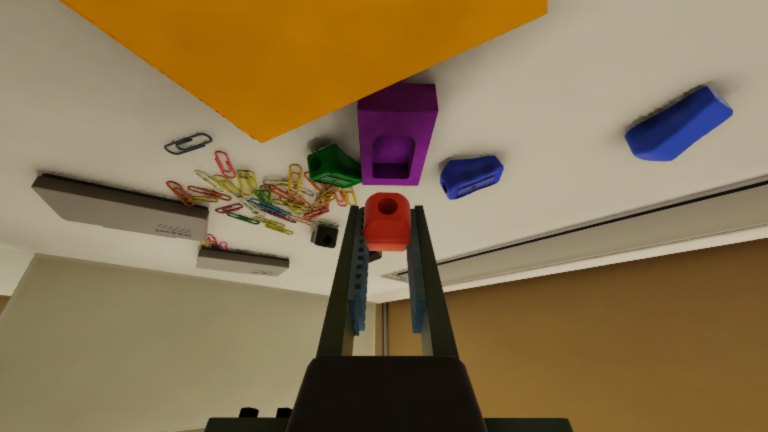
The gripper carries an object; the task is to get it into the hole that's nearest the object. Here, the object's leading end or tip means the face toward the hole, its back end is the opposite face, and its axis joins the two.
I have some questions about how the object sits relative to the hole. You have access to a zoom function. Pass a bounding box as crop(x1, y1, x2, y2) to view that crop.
crop(280, 80, 460, 260)
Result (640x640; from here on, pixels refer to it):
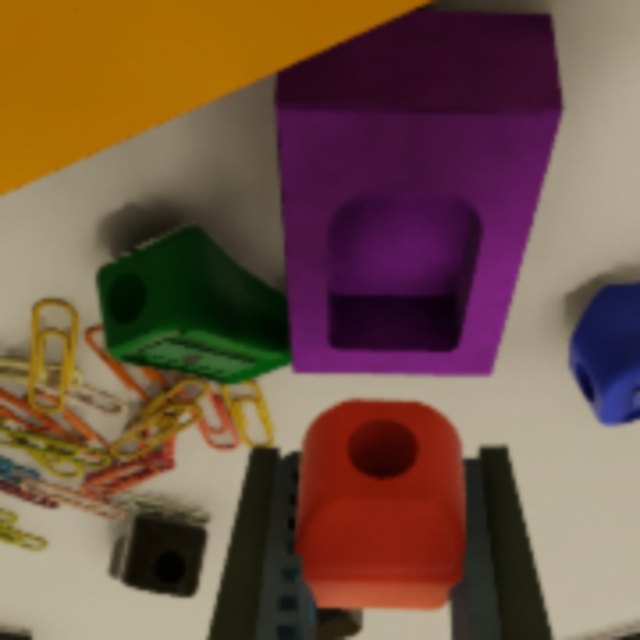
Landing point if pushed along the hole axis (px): (378, 273)
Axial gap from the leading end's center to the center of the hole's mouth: 33.4 mm
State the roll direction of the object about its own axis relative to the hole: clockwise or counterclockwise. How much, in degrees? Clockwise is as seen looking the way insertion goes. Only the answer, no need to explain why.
2 degrees counterclockwise
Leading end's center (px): (380, 481)
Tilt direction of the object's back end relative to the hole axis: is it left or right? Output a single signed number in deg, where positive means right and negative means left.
-1
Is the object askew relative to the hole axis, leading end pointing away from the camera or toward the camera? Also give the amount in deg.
7 degrees away
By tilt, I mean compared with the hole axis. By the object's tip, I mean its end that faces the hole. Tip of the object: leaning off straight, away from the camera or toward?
Away
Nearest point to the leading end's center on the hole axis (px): (404, 487)
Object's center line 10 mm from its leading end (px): (379, 549)
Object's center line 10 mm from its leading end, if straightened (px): (381, 553)
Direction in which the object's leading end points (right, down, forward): [0.02, -0.84, 0.54]
